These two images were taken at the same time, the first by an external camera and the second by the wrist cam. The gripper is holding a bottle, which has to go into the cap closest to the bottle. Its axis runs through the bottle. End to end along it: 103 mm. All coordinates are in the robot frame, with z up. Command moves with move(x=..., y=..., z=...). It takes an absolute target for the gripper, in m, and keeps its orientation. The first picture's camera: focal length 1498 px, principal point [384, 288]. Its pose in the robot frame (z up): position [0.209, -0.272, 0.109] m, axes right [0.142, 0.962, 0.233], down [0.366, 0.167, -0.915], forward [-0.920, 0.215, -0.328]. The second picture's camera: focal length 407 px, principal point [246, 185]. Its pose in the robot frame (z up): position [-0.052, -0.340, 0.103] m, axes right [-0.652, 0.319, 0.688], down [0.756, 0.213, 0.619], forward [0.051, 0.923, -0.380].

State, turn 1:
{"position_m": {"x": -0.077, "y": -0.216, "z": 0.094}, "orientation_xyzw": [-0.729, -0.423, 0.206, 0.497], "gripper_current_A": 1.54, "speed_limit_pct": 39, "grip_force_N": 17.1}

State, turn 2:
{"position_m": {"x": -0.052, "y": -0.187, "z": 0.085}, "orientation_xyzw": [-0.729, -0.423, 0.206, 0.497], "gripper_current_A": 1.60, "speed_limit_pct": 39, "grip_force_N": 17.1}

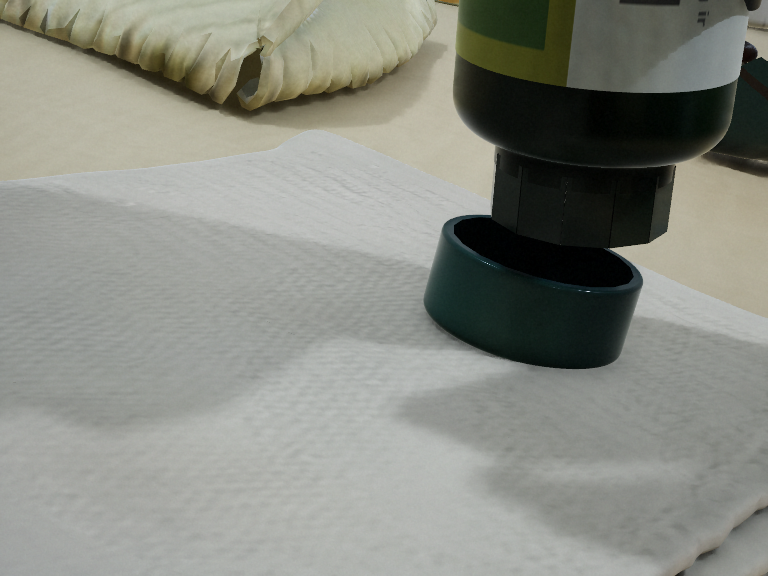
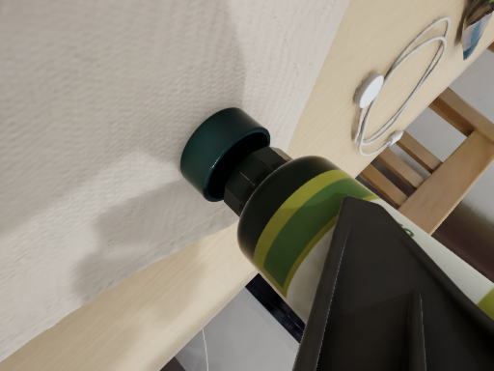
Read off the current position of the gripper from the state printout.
{"x": -0.052, "y": -0.187, "z": 0.085}

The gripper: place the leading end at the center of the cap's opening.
move(x=-0.052, y=-0.192, z=0.077)

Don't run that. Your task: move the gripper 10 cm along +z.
move(x=-0.052, y=-0.187, z=0.185)
